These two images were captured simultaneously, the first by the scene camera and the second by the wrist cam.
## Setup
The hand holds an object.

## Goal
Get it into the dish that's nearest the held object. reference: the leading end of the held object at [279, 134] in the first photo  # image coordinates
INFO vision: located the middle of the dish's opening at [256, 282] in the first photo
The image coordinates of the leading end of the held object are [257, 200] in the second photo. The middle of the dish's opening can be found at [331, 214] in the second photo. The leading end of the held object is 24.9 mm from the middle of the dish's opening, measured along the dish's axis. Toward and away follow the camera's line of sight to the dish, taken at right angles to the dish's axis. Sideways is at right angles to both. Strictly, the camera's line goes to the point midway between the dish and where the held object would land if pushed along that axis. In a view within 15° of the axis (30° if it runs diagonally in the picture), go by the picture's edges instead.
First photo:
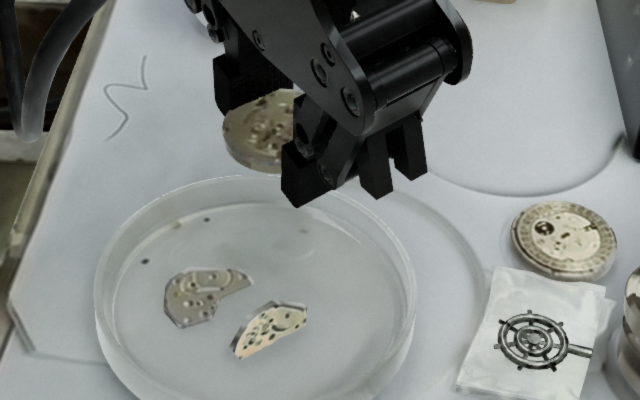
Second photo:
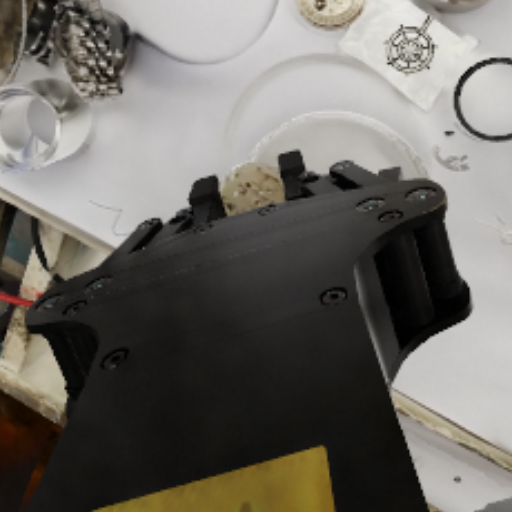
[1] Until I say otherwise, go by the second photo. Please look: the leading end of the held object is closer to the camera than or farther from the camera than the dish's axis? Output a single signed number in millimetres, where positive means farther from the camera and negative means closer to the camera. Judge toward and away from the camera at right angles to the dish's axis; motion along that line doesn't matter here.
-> -0.4
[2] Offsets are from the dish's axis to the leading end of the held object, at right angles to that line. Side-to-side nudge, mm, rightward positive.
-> 25.3 mm
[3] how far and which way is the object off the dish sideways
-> 25.3 mm left
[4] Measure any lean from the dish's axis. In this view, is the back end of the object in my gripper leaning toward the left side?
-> No
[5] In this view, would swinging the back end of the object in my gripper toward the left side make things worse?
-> No
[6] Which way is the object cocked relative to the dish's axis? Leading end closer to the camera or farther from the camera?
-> Closer
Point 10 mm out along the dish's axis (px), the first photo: [257, 252]
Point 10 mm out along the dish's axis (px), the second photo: [328, 223]
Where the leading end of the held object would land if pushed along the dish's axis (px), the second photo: [271, 182]
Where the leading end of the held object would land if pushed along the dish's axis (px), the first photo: [276, 209]
